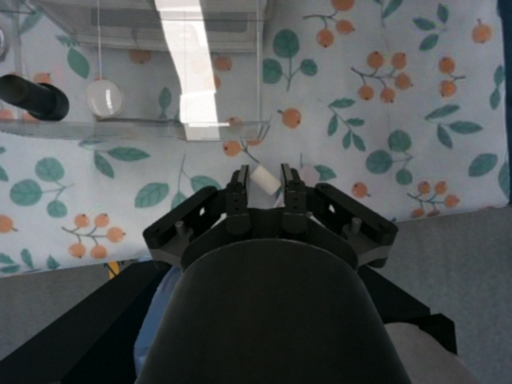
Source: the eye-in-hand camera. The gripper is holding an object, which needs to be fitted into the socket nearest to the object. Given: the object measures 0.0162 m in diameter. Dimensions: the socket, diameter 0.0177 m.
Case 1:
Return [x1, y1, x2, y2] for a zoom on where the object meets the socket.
[230, 140, 330, 240]
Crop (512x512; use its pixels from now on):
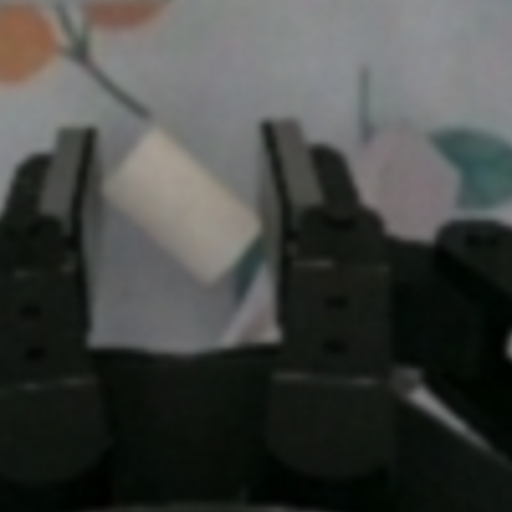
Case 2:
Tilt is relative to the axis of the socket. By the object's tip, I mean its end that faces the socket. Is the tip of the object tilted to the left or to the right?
The tip is tilted to the right.
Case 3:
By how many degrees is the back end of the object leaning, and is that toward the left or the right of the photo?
3°, toward the left.
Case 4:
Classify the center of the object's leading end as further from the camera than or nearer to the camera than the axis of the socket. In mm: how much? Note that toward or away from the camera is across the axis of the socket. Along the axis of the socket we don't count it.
Can't tell exactly from this view: somewhere between 0.0 mm and 20.0 mm further. I'd look again from closer, or from another side.
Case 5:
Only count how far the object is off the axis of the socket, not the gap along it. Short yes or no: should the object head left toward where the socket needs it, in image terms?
Yes
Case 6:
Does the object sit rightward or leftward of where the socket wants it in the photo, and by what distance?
Rightward, 4.0 mm
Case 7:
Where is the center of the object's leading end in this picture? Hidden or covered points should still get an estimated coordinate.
(235, 253)
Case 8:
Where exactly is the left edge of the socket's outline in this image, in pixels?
(232, 350)
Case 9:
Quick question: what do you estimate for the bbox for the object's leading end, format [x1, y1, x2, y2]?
[205, 220, 265, 286]
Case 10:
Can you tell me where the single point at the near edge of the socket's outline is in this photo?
(274, 324)
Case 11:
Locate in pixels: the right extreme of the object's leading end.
(264, 220)
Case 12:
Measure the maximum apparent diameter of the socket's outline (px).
97
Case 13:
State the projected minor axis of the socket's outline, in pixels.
20
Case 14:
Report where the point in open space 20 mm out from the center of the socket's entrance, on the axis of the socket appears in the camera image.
(190, 239)
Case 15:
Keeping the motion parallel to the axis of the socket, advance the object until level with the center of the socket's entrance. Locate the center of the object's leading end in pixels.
(278, 297)
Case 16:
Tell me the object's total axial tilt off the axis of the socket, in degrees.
4
